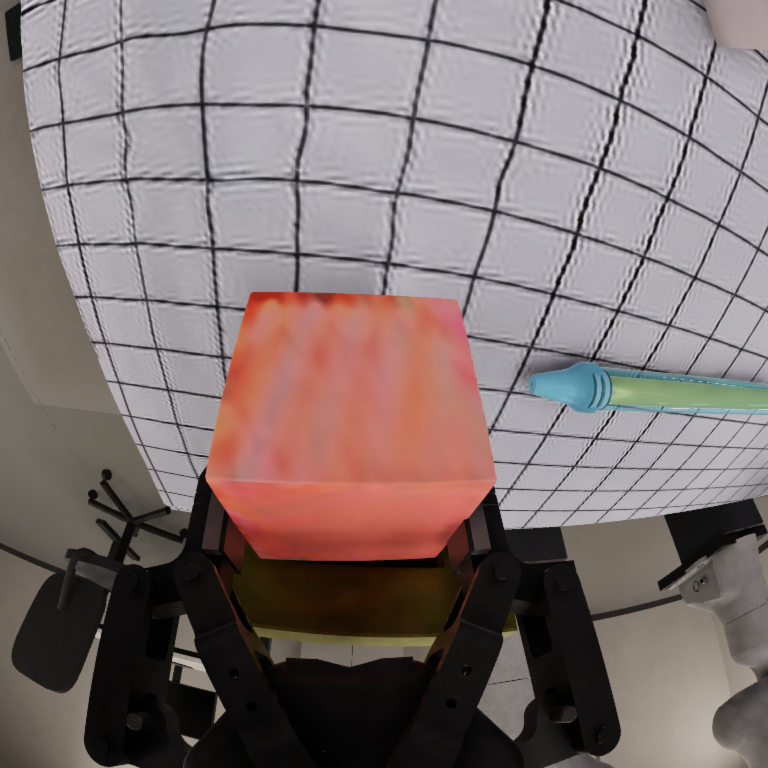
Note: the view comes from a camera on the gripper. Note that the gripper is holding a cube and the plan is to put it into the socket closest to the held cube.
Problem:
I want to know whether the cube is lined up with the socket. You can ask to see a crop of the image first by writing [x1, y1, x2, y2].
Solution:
[140, 250, 530, 640]
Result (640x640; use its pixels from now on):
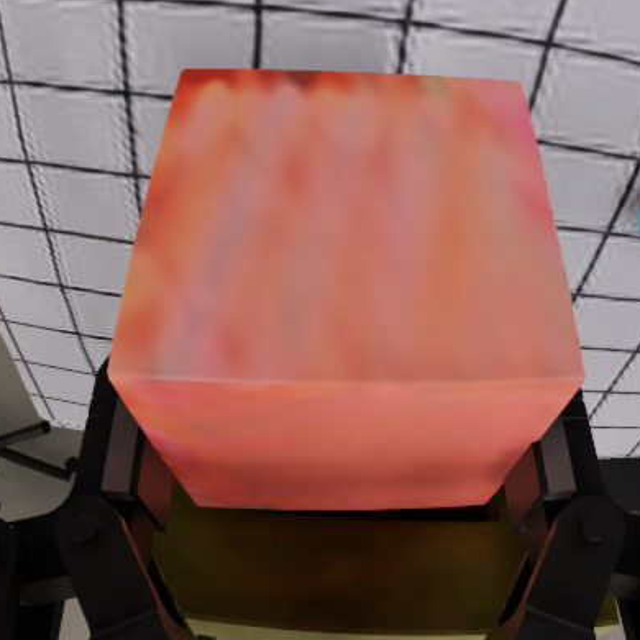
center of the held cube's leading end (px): (336, 380)
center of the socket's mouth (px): (356, 393)
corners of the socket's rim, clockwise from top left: (240, 284), (483, 298), (505, 521), (196, 504)
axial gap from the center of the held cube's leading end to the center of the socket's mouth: 6.0 mm
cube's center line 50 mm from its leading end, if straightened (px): (338, 241)
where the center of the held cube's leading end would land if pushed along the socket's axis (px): (336, 393)

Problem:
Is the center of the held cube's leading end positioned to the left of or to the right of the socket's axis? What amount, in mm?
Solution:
left, 5.3 mm

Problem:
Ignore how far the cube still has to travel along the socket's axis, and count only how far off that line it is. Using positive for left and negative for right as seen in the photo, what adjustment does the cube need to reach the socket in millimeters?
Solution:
-5.3 mm

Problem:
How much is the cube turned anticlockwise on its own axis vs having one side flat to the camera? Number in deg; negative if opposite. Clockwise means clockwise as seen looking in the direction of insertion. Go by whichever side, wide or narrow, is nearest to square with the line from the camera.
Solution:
2

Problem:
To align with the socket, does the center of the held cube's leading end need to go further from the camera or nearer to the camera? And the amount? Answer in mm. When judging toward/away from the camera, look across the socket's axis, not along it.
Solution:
further, 0.2 mm

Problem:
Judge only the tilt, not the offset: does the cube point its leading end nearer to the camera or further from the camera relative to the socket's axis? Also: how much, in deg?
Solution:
further, 7 degrees

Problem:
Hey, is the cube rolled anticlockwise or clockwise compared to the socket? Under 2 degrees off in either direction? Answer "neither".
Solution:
anticlockwise
